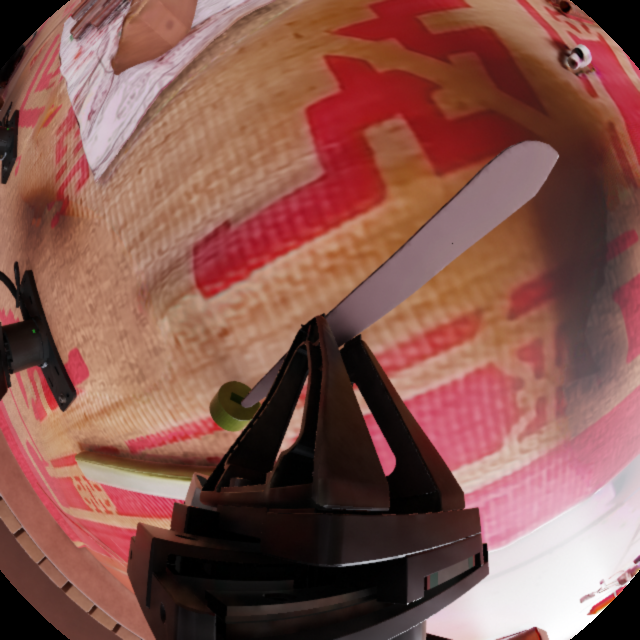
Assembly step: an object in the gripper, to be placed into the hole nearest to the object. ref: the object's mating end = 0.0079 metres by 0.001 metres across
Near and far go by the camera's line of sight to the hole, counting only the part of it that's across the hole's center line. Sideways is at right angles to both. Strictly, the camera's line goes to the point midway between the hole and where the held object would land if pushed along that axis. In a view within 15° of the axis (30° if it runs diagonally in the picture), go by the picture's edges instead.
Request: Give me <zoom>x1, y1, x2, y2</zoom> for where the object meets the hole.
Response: <zoom>220, 350, 320, 450</zoom>
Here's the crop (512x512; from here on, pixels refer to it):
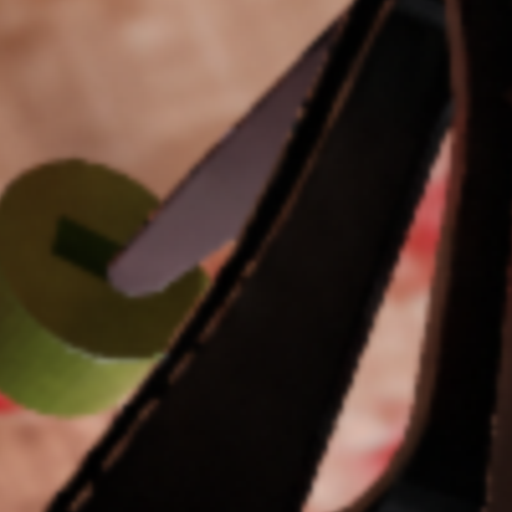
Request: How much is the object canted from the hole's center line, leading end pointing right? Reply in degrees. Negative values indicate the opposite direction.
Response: -5
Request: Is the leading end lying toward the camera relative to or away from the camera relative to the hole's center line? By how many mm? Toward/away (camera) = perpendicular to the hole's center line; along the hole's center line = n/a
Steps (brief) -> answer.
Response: Leading end at (119, 287), hole at (101, 257)
Gap along the axis ≈ 2.1 mm
Pushed straight in, it lands at (112, 296)
Its miss has a component of 21.4 px toward the camera
Scale that way ≈ 6.28 px/mm
Offset = 21.4 / 6.28 = 3.4 mm
Answer: 3.4 mm toward
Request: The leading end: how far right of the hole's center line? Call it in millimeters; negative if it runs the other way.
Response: 4.1
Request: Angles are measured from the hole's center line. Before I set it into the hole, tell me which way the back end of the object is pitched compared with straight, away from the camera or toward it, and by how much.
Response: Toward the camera by 4°
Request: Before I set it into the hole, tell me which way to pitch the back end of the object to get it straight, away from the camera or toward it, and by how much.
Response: Away from the camera by 4°
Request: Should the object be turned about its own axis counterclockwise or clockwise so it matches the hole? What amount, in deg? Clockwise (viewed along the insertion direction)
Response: 6 degrees clockwise
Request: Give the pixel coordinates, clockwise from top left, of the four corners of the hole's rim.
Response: (60, 214), (152, 261), (142, 299), (48, 252)
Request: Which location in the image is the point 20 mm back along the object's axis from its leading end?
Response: (202, 223)
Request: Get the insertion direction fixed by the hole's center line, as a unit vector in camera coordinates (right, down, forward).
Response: [-0.60, 0.66, 0.46]
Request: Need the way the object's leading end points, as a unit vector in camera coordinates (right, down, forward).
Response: [-0.64, 0.57, 0.52]
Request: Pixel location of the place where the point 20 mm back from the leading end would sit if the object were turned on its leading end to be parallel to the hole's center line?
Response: (196, 204)
